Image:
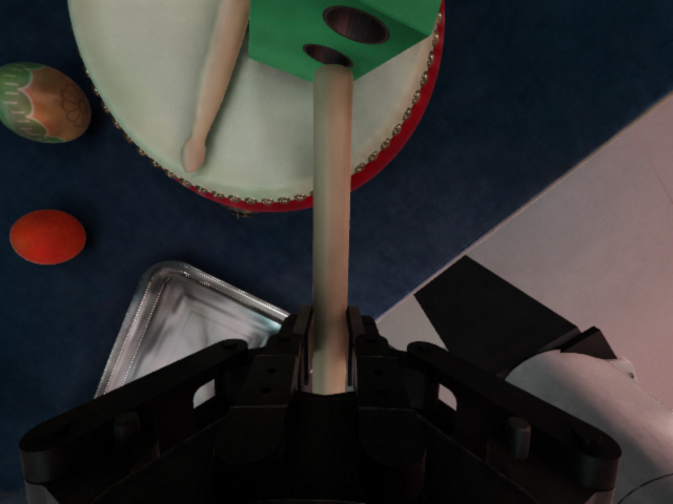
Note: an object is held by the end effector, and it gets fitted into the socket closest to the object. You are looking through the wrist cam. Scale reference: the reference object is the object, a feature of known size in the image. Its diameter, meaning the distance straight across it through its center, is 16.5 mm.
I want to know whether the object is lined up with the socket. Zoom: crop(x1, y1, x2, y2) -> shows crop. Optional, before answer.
crop(230, 0, 410, 180)
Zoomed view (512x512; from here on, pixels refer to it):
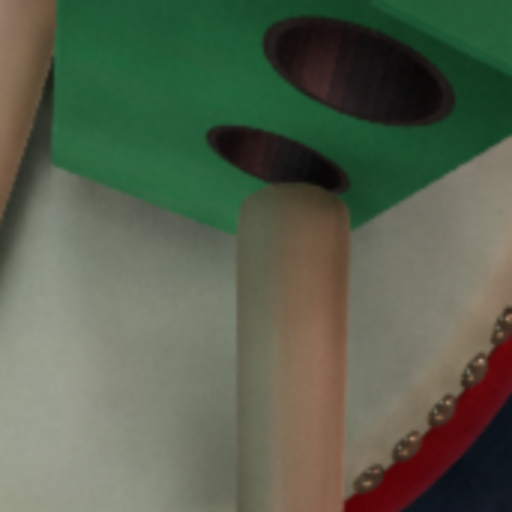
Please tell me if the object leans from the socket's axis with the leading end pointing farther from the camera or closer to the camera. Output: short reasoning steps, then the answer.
If it were straight, the object would be seen about 75° from end-on
It's seen about 72° from end-on
Its rear end leans 75 - 72 = 3° closer to the camera, so its leading end points farther from the camera
So: farther
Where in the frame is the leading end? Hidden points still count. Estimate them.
(294, 195)
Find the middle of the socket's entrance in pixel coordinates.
(278, 162)
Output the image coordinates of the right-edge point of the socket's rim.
(340, 184)
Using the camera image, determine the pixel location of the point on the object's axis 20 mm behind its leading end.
(291, 342)
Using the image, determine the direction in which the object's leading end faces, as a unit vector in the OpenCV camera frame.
[0.02, -0.98, -0.21]
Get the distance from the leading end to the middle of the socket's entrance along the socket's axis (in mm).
4.4
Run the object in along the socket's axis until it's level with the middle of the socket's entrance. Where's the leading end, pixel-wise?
(302, 162)
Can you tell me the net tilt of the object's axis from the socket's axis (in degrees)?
15
